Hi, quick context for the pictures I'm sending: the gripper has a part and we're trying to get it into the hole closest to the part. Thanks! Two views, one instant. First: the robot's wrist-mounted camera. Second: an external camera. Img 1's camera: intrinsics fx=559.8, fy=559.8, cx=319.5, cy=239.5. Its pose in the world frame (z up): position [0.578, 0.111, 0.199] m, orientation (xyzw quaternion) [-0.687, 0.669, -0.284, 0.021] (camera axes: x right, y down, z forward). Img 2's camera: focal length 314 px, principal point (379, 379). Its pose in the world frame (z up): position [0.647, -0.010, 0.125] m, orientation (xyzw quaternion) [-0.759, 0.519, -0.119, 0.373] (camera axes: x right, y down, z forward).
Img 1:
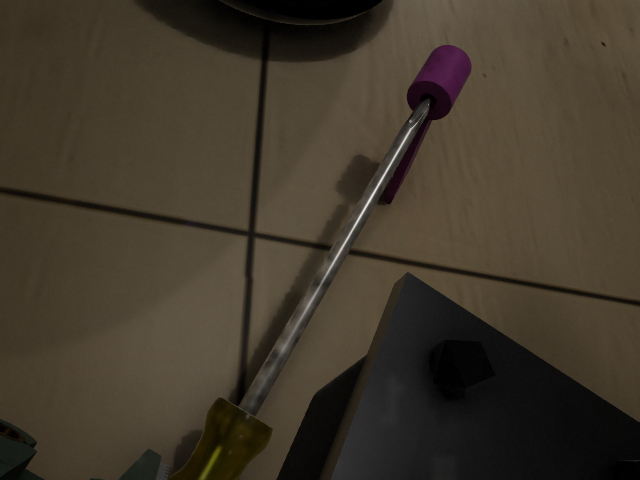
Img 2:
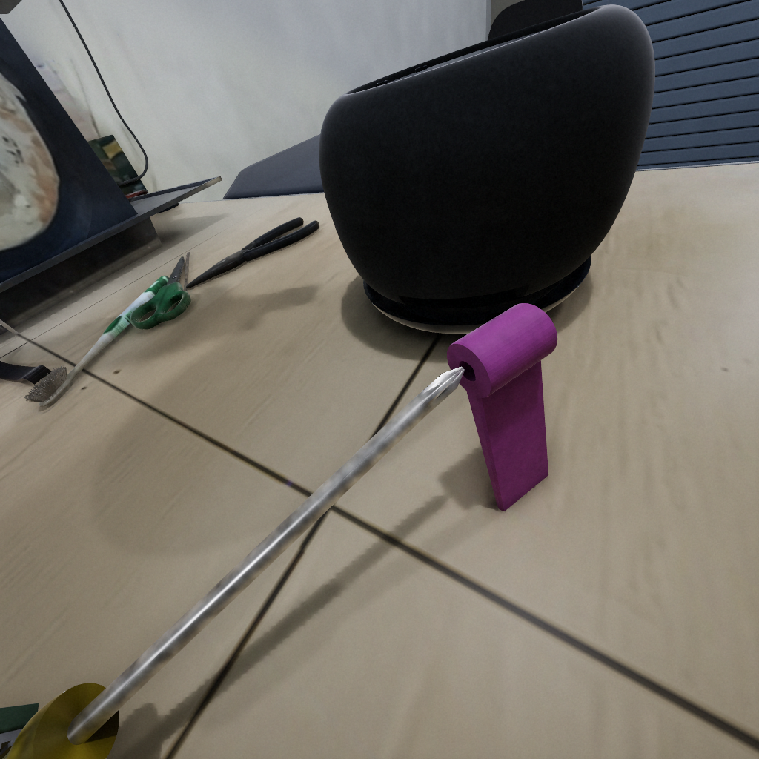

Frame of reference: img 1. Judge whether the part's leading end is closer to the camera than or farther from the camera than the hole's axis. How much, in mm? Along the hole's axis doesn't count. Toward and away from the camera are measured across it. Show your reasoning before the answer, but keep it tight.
Img 1: leading end at (428, 99), hole at (428, 101)
Img 2: leading end at (462, 368), hole at (467, 371)
Let g be the gap along the axis, d the offset away from img 1's camera, and s the offset to the right in img 1
s ≈ -0.2 mm
In img 1 it looks -0.5 mm out along the axis: 0.64 g + 0.77 d = -0.5
In img 2 it looks 0.5 mm out along the axis: 0.88 g + 0.34 d - 0.33 s = 0.5
Solving: g = 1.1 mm, d = -1.6 mm
So: 1.6 mm closer
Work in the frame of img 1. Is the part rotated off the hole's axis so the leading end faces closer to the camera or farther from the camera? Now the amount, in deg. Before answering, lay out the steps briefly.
If it were straight, the part would be seen about 40° from end-on
It's seen about 54° from end-on
Its rear end leans 54 - 40 = 14° farther from the camera, so its leading end points closer to the camera
So: 14 degrees closer
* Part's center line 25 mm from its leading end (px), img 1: (398, 152)
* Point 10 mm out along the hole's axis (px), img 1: (419, 117)
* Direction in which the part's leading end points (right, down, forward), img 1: [0.49, -0.81, 0.31]
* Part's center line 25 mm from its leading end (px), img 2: (395, 432)
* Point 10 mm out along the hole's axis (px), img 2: (438, 389)
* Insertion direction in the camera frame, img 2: [0.83, -0.50, 0.25]
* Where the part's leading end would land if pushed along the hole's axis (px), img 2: (466, 366)
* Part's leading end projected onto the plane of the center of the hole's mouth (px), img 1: (429, 97)
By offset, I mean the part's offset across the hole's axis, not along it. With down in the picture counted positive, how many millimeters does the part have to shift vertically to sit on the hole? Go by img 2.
1.3 mm
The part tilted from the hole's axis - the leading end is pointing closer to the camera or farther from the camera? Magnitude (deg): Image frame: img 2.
10 degrees closer
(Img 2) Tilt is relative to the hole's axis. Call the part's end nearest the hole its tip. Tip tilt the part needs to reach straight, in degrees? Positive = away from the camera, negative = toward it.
+10°
